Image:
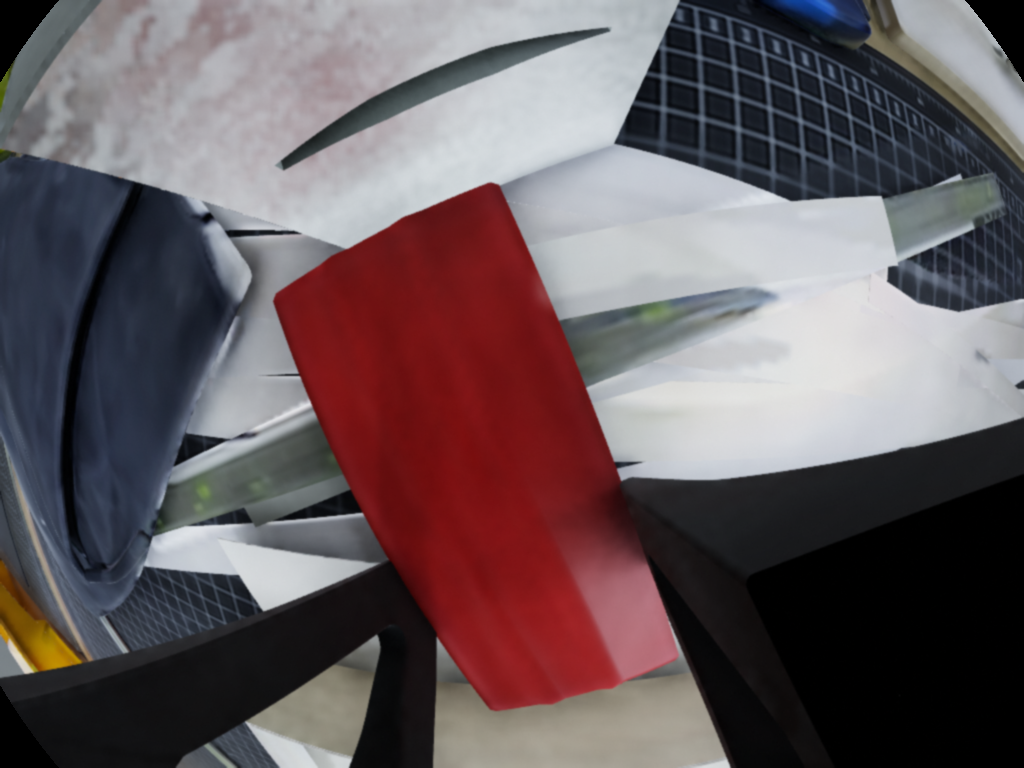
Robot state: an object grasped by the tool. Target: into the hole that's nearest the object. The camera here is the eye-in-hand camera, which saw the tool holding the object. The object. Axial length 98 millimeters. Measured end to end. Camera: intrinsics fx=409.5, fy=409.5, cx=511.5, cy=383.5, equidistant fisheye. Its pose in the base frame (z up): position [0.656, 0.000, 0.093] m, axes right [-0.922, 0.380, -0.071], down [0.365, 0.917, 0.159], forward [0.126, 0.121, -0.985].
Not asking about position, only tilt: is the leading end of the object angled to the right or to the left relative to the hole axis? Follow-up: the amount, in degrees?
0°
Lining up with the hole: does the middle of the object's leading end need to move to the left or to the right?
Right
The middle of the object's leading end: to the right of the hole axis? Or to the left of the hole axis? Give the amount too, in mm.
Left, 16 mm
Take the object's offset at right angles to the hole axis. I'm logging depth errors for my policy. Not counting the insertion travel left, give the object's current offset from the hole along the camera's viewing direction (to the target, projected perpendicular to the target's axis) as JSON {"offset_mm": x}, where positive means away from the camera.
{"offset_mm": 23}
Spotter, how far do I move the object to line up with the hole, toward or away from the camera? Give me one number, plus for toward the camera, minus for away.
+23 mm
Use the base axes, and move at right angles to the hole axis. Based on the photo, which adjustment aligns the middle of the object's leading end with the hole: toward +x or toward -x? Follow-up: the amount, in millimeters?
-x, 20 mm
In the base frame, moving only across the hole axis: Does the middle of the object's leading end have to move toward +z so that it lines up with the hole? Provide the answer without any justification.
Yes
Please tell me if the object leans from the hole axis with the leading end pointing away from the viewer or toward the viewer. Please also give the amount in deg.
Away, 1°
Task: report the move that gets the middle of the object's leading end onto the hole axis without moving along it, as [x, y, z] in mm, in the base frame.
[-19.9, 0.0, 20.0]
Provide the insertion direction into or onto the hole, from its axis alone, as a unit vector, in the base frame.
[0.00, -1.00, 0.00]
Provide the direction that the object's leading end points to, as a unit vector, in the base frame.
[0.01, -1.00, -0.02]
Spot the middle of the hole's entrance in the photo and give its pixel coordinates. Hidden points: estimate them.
(439, 81)
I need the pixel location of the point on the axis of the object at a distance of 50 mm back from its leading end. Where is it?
(493, 515)
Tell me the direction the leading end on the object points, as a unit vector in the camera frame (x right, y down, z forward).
[-0.39, -0.92, -0.10]
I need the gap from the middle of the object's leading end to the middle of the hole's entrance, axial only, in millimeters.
8 mm
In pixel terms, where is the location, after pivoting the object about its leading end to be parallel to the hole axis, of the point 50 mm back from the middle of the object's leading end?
(491, 513)
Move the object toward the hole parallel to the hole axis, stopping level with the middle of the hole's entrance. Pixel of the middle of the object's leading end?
(359, 198)
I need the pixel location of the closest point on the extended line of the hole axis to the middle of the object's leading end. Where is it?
(462, 130)
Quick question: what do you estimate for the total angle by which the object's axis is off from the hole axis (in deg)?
1°
